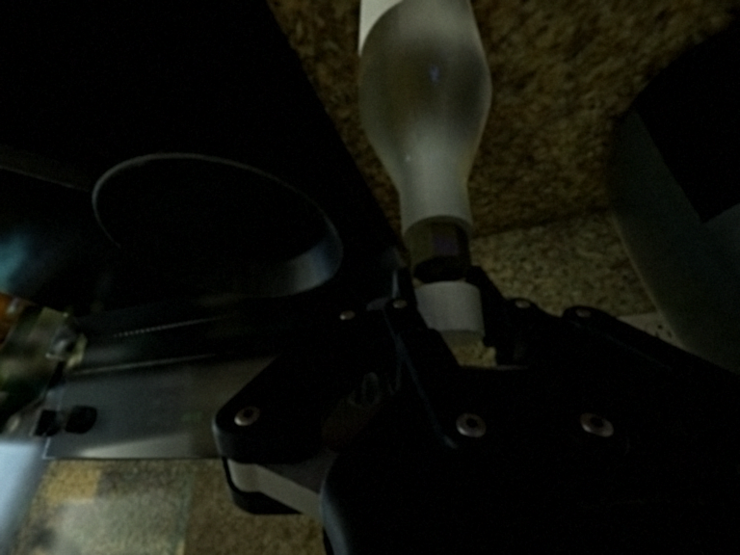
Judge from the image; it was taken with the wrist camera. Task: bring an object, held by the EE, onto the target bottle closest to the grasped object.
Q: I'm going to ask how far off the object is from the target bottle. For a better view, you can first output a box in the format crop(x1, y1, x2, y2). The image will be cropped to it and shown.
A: crop(380, 230, 540, 390)
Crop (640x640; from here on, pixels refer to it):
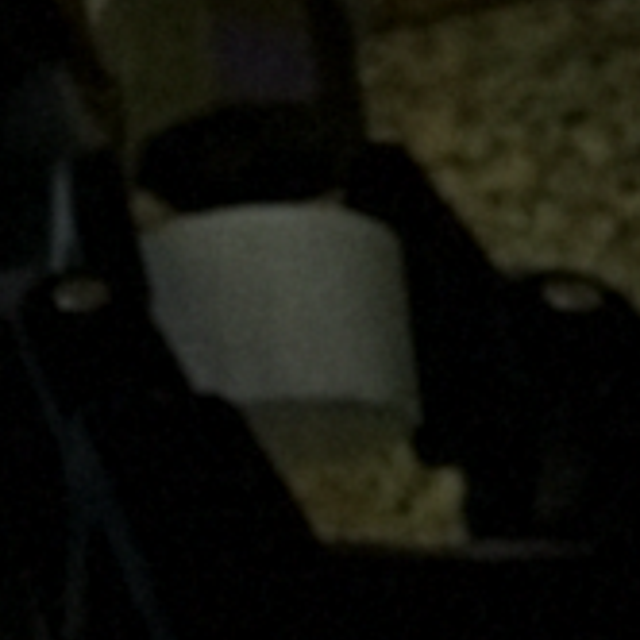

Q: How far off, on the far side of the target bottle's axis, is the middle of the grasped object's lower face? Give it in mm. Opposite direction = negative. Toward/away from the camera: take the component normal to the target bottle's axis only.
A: 11

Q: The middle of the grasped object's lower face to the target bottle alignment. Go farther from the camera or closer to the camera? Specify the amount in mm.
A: closer, 11 mm

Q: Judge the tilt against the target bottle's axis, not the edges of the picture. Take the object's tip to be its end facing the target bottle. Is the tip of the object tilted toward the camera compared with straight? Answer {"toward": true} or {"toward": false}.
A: {"toward": true}

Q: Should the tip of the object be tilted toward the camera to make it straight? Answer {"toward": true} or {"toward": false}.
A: {"toward": false}
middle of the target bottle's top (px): [246, 163]
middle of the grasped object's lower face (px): [253, 265]
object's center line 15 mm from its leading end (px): [266, 398]
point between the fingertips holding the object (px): [223, 214]
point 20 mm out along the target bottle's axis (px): [265, 339]
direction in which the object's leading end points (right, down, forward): [-0.01, -0.90, 0.43]
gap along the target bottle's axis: 6 mm
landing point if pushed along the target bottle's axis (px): [247, 214]
